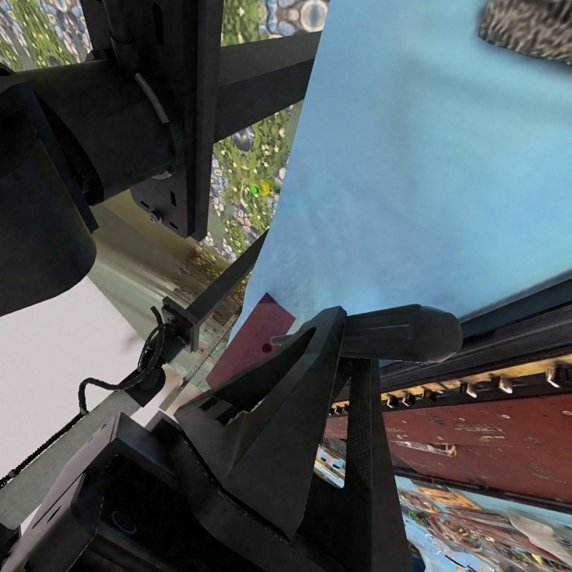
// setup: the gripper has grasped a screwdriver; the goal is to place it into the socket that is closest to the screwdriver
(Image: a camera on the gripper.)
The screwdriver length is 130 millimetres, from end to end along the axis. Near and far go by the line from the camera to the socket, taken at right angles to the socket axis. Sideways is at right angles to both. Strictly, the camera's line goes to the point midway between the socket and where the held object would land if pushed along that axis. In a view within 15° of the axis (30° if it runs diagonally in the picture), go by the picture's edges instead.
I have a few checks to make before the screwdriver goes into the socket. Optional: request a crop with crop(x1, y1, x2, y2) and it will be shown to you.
crop(220, 280, 320, 380)
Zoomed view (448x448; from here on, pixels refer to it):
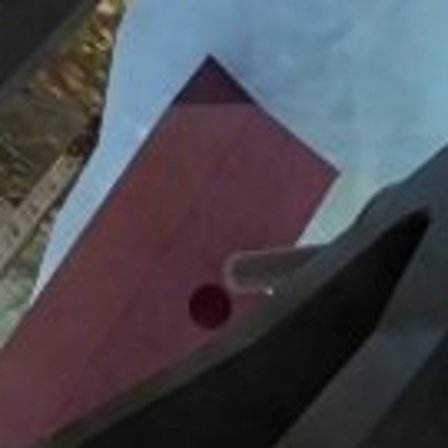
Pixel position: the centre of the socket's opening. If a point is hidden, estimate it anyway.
(210, 306)
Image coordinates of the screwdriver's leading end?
(237, 272)
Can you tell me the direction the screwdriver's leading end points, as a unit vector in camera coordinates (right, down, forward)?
[-0.47, 0.21, 0.85]
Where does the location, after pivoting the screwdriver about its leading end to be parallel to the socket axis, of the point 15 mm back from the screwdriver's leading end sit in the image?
(276, 285)
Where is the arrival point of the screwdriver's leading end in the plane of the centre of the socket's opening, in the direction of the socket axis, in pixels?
(193, 258)
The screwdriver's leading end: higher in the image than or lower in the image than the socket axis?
higher
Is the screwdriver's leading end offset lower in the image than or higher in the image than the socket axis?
higher
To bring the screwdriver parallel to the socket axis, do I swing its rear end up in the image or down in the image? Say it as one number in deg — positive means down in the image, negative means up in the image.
8
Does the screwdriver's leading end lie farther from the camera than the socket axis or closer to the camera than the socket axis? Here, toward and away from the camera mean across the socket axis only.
closer
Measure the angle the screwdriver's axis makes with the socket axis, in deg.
9
